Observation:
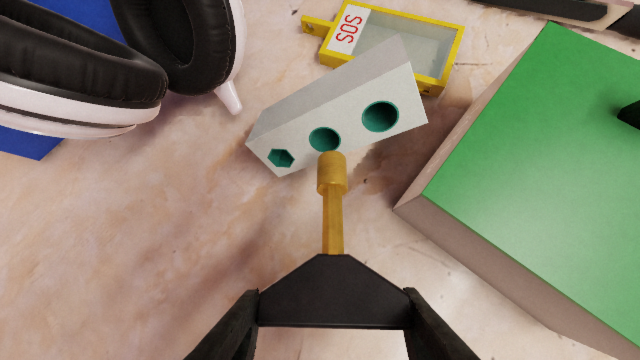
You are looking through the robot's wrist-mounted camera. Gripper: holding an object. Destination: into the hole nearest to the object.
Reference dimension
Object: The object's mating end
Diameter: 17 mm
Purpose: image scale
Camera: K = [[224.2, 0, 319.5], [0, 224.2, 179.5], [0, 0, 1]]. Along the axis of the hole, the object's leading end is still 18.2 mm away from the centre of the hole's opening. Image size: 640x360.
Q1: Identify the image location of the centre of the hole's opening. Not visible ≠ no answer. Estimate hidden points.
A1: [324, 140]
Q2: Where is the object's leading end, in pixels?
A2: [331, 157]
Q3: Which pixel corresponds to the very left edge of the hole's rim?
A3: [310, 138]
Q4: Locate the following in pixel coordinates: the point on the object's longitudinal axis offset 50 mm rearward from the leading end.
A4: [332, 242]
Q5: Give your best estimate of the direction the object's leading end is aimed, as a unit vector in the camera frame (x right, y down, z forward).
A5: [0.02, -0.86, 0.51]
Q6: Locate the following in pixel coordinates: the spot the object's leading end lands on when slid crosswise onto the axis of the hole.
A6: [321, 159]
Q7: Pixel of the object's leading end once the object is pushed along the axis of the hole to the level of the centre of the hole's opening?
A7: [333, 138]
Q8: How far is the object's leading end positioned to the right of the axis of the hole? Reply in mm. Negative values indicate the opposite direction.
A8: +5.7
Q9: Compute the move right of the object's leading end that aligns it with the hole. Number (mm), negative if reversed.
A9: -5.7
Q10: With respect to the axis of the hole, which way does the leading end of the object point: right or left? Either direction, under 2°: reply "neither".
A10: left
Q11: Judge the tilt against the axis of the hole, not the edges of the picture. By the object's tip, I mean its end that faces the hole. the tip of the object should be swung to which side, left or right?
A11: right
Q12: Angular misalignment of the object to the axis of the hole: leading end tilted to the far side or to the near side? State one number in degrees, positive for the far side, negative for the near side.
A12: -10
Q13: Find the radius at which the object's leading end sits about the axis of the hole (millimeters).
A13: 6.2 mm
